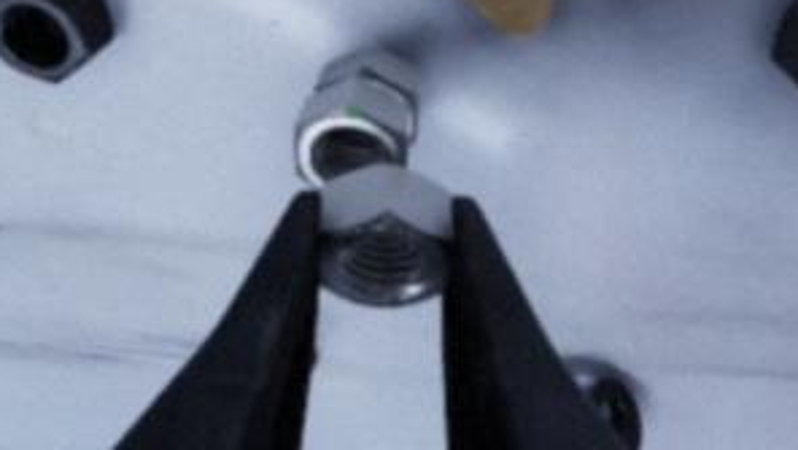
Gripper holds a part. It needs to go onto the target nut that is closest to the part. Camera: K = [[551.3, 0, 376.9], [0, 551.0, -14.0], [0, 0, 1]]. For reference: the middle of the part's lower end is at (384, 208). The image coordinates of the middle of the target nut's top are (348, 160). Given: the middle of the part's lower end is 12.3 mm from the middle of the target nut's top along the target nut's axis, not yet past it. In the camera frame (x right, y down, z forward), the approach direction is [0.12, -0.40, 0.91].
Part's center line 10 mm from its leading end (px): (383, 258)
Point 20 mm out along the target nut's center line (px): (329, 238)
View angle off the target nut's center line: 42°
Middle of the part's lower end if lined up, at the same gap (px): (337, 205)
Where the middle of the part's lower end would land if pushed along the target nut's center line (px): (390, 162)
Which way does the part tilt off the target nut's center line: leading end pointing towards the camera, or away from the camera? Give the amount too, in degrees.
Towards, 6°
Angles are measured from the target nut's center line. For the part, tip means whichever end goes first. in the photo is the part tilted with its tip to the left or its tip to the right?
left
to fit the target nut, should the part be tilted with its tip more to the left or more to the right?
right
